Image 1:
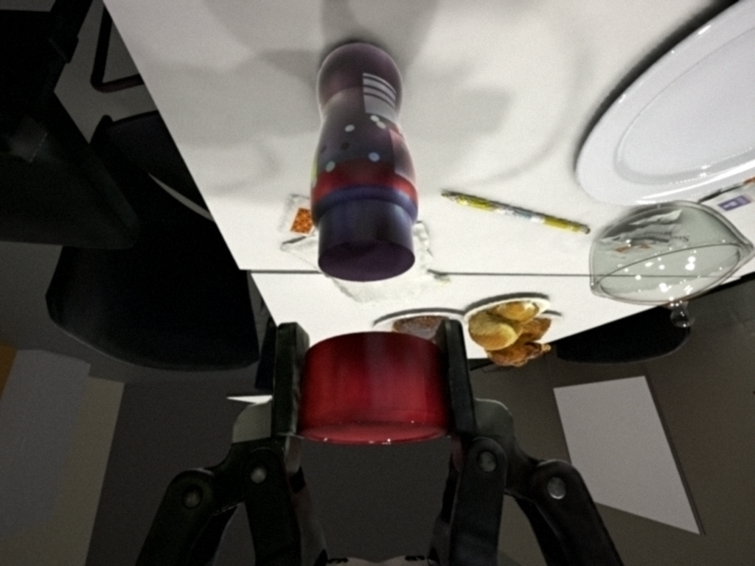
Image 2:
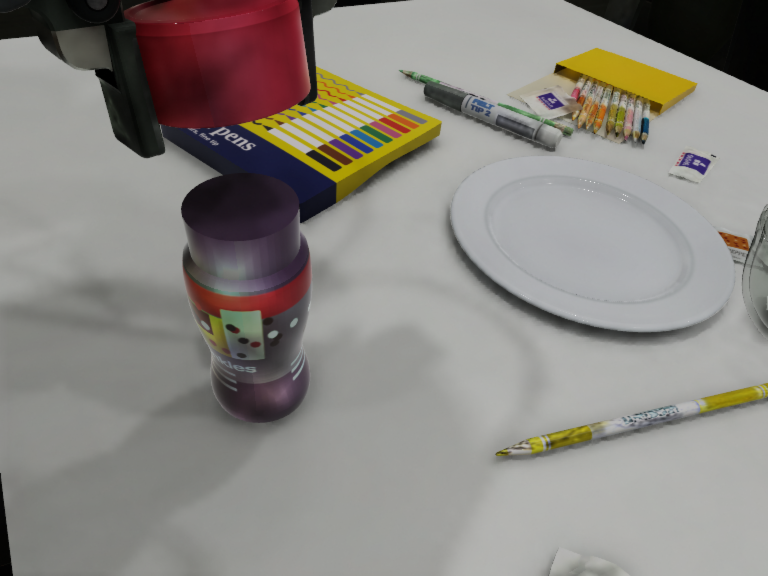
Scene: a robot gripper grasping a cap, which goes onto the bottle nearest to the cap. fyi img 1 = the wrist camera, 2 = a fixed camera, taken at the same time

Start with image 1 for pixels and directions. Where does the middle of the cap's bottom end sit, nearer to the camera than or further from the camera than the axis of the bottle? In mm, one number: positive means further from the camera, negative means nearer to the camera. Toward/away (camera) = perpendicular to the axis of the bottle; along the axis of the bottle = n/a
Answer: -0.4

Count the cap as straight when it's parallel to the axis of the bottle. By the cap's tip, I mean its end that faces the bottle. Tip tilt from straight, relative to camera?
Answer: 10° away from the camera.

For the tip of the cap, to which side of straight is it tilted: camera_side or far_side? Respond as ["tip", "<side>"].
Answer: ["tip", "far_side"]

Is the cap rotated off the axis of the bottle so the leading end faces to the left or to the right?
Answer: Right

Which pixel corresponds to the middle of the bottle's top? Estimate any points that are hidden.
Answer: [367, 264]

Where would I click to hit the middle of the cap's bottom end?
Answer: [373, 357]

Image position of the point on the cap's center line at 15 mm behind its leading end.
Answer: [373, 398]

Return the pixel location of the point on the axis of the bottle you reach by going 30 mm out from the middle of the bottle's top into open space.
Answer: [370, 332]

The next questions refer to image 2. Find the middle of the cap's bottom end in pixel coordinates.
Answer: [230, 97]

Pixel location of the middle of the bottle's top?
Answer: [241, 203]

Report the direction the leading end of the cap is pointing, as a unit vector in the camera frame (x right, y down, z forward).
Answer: [0.07, 0.79, 0.60]

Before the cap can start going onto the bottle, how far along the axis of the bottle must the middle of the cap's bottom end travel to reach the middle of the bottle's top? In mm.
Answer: 40.1 mm

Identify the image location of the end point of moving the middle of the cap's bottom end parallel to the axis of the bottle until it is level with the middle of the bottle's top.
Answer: [242, 203]

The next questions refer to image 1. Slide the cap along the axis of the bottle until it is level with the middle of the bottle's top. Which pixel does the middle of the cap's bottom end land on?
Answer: [368, 263]

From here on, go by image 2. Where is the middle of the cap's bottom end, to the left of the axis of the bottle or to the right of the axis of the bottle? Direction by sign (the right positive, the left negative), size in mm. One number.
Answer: 0.2
